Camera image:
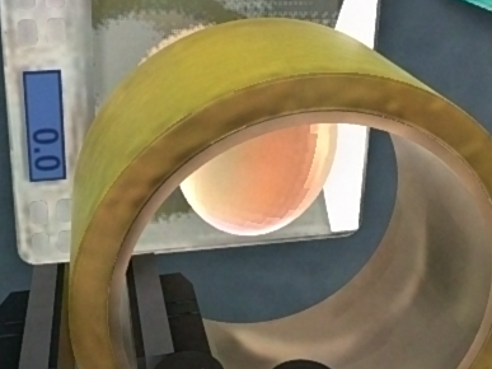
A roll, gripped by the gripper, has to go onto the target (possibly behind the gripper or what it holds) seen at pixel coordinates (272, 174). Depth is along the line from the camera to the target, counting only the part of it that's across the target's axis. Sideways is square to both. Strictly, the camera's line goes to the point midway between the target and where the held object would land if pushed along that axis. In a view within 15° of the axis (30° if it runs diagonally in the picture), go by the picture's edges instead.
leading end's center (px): [258, 197]
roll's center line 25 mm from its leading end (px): [280, 241]
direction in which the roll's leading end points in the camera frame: [-0.14, -0.31, 0.94]
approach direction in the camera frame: [-0.15, -0.31, 0.94]
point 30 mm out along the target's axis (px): [302, 224]
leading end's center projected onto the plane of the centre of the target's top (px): [255, 192]
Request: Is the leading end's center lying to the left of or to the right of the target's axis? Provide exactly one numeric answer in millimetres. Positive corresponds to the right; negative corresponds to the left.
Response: -6.7
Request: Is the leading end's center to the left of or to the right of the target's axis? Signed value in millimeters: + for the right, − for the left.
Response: -6.7
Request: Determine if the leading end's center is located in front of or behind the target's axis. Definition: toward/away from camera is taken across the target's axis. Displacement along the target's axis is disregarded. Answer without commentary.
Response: behind
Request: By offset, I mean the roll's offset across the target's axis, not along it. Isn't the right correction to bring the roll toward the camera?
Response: Yes
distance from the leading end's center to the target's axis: 7.0 mm
